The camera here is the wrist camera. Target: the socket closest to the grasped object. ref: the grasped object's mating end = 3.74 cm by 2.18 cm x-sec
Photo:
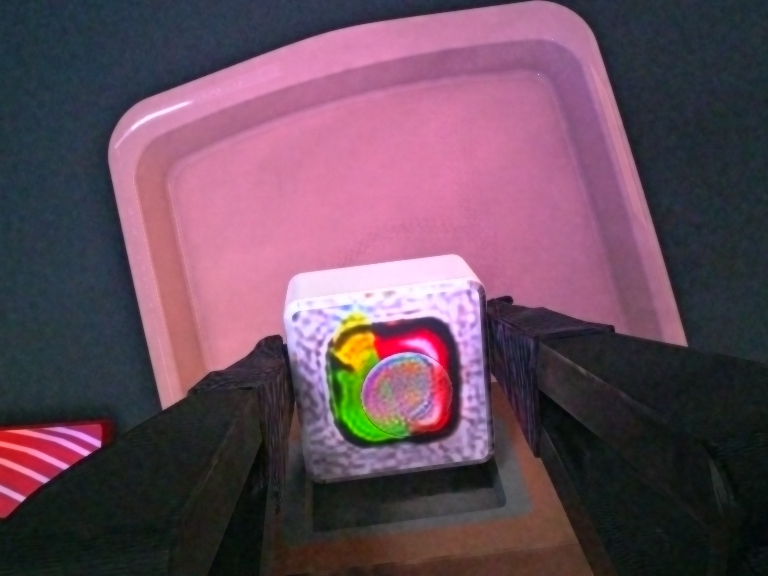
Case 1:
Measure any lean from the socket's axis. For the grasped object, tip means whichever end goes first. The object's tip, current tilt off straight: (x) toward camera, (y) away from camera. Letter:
x

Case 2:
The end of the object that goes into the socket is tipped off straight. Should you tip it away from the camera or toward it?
away

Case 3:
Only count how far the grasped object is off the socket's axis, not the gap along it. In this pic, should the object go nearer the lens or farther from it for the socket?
Nearer

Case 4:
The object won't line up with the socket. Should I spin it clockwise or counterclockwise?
Spin it 2° clockwise.

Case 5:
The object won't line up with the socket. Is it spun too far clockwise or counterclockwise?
It's spun 2° too far counterclockwise.
